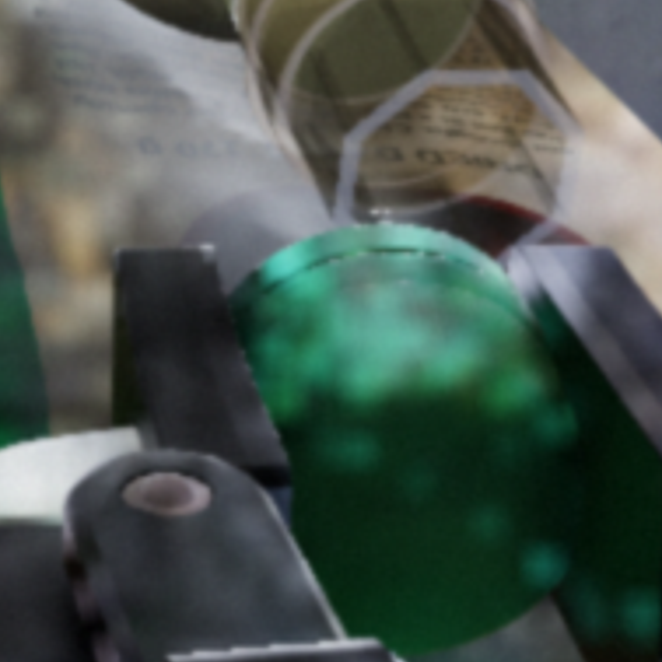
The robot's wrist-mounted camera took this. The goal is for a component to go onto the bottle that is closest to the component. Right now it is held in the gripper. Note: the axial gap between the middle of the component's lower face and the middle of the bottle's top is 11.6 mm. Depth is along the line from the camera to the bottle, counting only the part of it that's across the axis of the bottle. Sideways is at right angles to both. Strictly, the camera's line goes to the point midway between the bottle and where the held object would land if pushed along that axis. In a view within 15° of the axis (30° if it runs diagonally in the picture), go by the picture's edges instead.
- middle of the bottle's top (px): (458, 177)
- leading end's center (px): (367, 362)
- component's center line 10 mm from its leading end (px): (392, 451)
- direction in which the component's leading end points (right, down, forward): [-0.05, -0.43, 0.90]
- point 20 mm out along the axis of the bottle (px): (542, 333)
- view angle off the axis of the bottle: 37°
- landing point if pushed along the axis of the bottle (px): (329, 271)
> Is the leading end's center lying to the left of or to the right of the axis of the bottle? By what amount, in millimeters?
12.3 mm left
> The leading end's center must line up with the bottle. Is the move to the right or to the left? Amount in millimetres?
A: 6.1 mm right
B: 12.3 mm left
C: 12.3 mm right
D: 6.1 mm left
C
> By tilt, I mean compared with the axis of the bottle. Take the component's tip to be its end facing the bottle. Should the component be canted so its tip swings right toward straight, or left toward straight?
Left
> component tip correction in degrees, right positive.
-4
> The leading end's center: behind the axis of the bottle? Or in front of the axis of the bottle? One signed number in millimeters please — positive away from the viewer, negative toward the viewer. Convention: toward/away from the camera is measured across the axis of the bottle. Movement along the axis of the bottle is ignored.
3.1
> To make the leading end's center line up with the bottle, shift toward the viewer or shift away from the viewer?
toward
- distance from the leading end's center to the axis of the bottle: 12.7 mm
